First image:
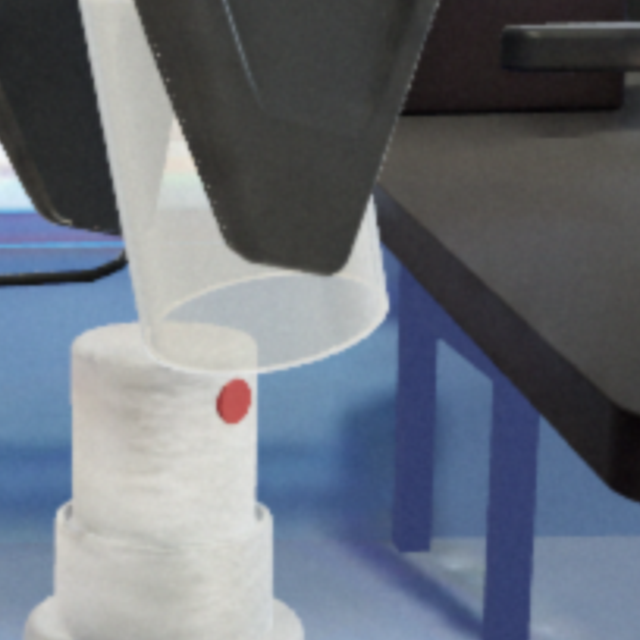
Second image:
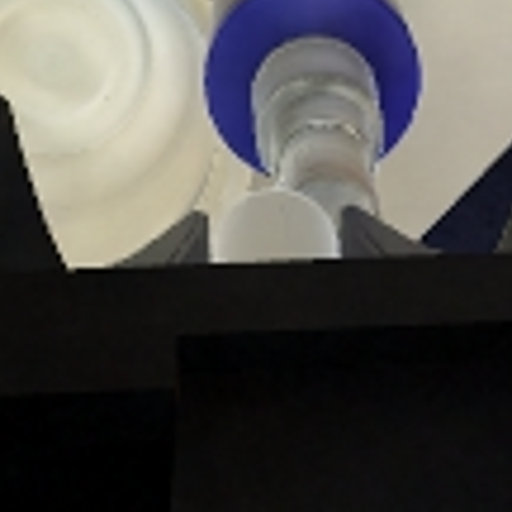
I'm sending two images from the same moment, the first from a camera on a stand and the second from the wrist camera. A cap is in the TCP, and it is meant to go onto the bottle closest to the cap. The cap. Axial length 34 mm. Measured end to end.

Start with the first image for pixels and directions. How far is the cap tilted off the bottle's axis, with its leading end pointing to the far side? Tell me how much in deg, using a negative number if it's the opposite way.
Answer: 11.0
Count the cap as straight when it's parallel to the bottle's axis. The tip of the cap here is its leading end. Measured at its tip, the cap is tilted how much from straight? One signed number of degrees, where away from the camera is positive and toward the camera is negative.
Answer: +11.0°
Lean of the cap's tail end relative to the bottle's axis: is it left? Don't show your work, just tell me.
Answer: yes
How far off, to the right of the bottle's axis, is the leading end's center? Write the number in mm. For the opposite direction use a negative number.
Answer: 9.2
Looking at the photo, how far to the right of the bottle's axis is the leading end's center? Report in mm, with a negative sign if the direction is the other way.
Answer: 9.2
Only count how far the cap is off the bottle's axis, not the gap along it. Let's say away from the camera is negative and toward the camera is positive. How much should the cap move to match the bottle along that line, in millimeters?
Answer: -5.7 mm
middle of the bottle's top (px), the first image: [164, 338]
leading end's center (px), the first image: [264, 321]
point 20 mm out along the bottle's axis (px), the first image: [163, 121]
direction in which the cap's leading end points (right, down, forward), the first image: [0.19, 0.87, 0.45]
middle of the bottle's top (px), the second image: [333, 228]
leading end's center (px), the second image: [275, 255]
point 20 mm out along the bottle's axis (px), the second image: [347, 314]
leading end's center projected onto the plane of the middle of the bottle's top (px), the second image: [275, 244]
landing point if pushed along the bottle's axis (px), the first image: [264, 351]
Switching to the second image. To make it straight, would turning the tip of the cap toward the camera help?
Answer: Yes
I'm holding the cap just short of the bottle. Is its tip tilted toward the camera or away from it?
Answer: Away from the camera.
